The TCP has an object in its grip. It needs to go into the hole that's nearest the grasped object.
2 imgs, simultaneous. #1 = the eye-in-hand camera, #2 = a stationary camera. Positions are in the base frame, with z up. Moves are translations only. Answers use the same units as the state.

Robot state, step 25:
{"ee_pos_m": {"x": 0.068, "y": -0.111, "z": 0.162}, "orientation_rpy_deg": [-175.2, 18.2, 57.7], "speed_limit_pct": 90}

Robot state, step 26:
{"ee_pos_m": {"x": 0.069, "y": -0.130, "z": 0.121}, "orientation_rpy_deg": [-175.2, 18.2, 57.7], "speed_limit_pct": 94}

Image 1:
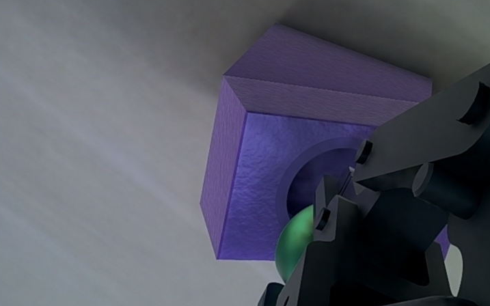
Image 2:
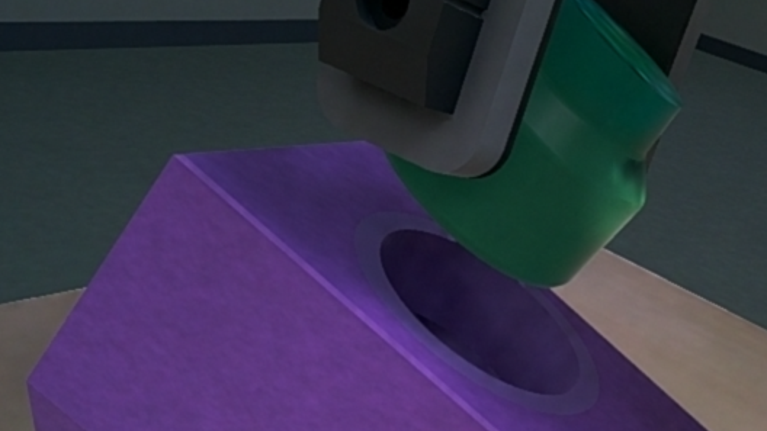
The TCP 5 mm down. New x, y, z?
{"x": 0.069, "y": -0.130, "z": 0.116}
